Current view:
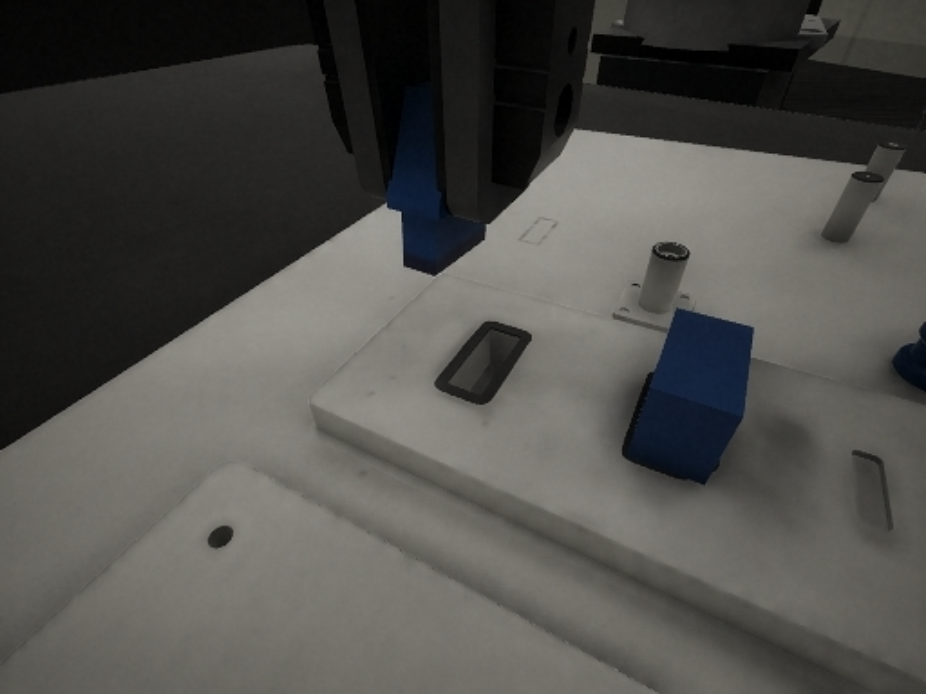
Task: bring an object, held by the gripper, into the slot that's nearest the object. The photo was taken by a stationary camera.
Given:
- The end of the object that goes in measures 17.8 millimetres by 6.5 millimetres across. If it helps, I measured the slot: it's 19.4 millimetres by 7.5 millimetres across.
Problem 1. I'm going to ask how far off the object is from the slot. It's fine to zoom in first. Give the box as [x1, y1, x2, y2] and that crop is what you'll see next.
[320, 150, 600, 430]
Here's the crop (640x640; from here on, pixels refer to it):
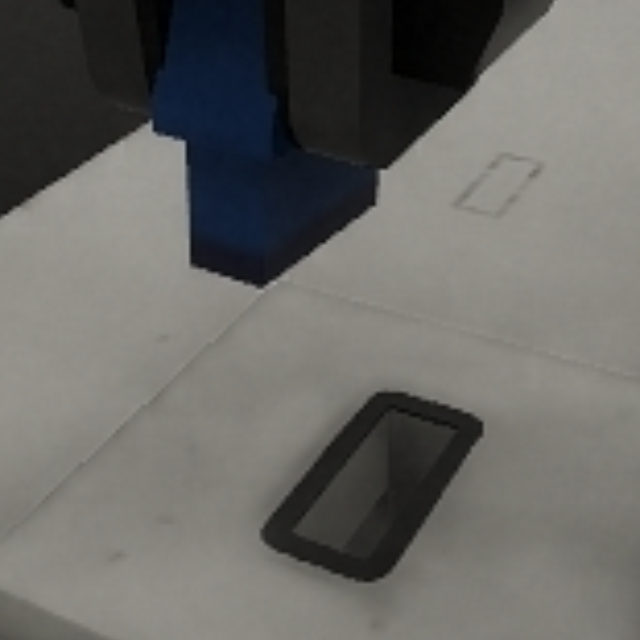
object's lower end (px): (289, 233)
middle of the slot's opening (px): (378, 476)
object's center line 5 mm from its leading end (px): (290, 172)
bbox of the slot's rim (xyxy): [286, 403, 461, 562]
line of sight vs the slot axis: 48°
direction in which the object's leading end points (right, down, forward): [-0.04, 0.80, 0.60]
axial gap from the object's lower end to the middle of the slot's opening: 21.4 mm
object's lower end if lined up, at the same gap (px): (381, 264)
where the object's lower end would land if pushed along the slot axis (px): (299, 441)

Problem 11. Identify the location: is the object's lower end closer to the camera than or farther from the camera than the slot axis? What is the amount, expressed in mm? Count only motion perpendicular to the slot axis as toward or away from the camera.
5.0 mm farther

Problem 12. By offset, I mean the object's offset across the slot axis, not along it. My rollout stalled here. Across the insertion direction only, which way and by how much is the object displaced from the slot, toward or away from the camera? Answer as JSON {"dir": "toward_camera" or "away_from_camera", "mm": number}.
{"dir": "away_from_camera", "mm": 5.0}

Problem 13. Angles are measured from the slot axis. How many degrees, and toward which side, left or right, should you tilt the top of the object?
3 degrees, left

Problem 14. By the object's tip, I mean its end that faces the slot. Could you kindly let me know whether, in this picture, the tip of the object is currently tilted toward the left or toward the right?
The tip is tilted toward the left.

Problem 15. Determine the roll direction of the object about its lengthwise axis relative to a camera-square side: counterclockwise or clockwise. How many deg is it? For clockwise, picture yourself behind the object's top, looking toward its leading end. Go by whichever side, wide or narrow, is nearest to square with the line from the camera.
31° clockwise

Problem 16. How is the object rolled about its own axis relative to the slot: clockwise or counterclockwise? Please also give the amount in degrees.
1° clockwise

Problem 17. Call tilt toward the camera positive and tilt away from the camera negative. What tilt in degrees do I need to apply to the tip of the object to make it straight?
-4°

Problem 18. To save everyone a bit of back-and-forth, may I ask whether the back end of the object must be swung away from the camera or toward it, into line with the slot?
Toward
